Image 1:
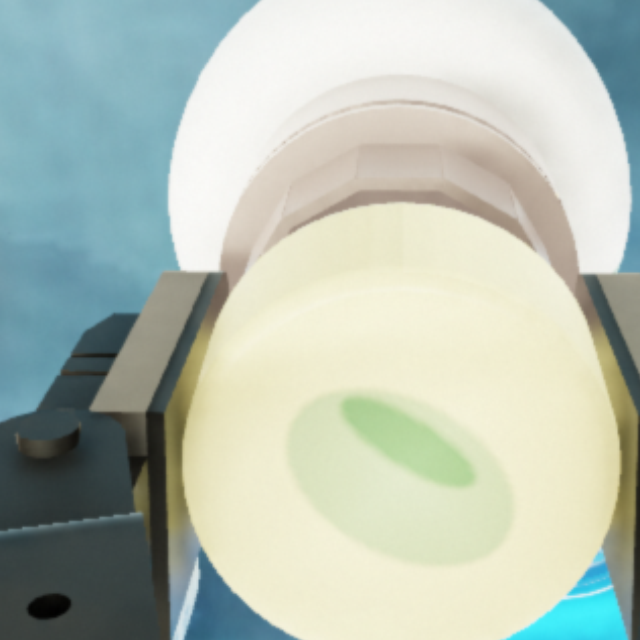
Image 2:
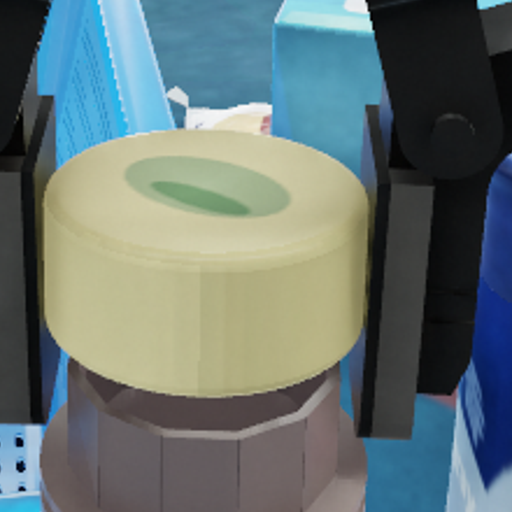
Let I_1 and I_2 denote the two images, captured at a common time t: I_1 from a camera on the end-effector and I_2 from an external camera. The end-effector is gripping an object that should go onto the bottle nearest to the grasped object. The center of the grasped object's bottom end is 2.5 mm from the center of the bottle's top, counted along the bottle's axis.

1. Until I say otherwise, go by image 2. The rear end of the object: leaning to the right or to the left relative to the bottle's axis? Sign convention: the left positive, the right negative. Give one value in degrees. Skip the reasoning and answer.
0

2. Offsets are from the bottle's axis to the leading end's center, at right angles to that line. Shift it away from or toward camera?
Toward

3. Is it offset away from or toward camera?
Away

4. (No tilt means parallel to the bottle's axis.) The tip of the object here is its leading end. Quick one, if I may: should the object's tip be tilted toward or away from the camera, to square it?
Away

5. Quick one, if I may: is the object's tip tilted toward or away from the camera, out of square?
Toward
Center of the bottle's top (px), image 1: (399, 332)
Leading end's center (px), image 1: (401, 380)
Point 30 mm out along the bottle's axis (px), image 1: (399, 470)
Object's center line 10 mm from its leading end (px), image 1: (401, 431)
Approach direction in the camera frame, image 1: [0.01, -0.14, 0.99]
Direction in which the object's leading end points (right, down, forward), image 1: [0.01, -0.22, 0.97]
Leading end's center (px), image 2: (203, 317)
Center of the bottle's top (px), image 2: (203, 352)
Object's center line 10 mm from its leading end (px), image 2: (204, 244)
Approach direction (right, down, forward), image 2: [0.00, 0.94, 0.34]
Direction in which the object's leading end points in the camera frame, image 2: [-0.01, 0.97, 0.26]
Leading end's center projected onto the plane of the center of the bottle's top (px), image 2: (203, 333)
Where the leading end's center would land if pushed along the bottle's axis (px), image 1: (401, 370)

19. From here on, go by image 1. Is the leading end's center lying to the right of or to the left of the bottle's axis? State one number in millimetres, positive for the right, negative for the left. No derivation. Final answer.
0.2
